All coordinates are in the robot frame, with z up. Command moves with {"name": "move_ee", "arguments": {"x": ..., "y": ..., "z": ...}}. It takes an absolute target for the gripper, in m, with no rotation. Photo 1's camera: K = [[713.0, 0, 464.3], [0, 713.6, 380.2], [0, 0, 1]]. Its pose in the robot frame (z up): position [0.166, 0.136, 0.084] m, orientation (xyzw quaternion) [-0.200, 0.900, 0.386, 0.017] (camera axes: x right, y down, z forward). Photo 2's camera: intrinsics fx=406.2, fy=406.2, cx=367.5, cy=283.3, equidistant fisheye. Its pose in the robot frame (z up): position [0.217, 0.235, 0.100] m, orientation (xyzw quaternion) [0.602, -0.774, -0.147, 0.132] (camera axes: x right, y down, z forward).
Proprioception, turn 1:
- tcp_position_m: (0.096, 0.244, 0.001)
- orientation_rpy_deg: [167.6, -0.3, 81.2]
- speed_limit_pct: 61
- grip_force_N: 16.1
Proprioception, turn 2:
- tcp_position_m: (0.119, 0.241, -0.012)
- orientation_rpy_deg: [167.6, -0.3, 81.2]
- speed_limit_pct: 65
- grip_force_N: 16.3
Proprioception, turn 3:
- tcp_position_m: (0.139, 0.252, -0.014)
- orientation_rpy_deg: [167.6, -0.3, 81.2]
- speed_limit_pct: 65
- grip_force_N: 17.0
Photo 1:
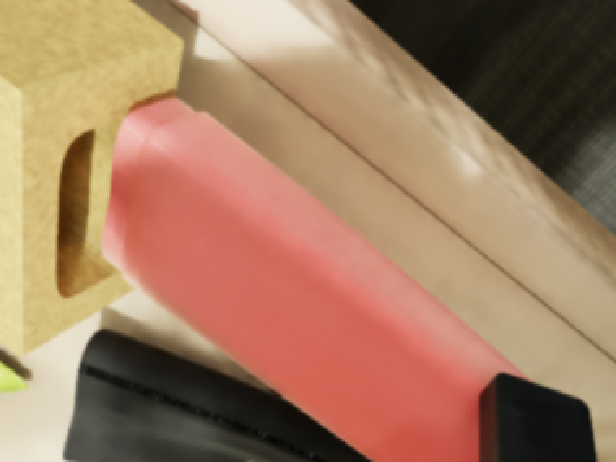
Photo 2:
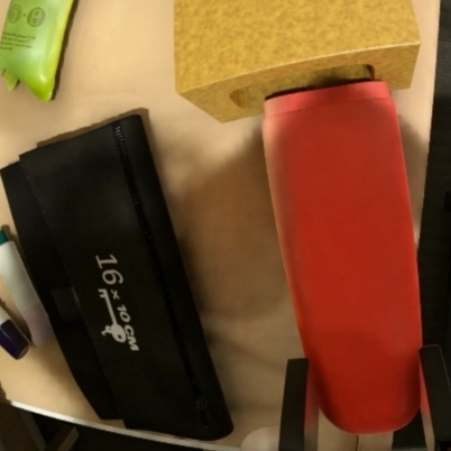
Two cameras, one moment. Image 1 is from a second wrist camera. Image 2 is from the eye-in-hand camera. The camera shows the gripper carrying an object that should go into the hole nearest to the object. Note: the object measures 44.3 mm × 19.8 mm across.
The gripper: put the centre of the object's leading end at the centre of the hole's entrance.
{"name": "move_ee", "arguments": {"x": 0.144, "y": 0.258, "z": -0.007}}
